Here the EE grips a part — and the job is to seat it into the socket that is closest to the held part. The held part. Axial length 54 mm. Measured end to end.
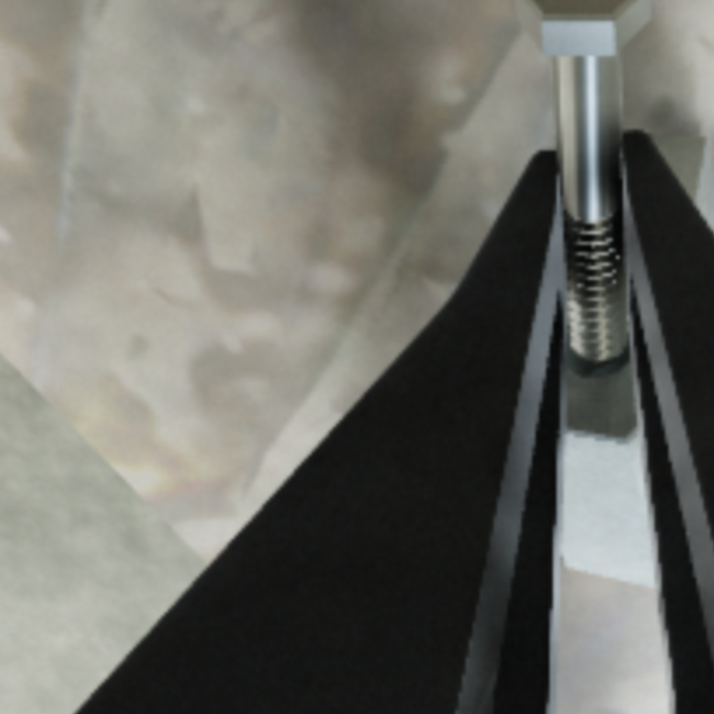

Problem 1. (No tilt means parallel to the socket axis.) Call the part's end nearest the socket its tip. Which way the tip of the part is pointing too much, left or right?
It points too much to the left.
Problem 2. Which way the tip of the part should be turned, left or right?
It should be turned to the right.
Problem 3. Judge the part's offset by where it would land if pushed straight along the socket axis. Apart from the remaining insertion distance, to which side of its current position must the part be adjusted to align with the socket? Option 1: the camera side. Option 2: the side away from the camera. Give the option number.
2
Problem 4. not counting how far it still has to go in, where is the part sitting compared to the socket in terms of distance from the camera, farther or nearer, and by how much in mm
nearer, 2.1 mm
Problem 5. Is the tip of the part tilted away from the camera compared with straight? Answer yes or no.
yes
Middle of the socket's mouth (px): (599, 341)
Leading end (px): (599, 338)
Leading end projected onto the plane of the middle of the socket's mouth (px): (603, 354)
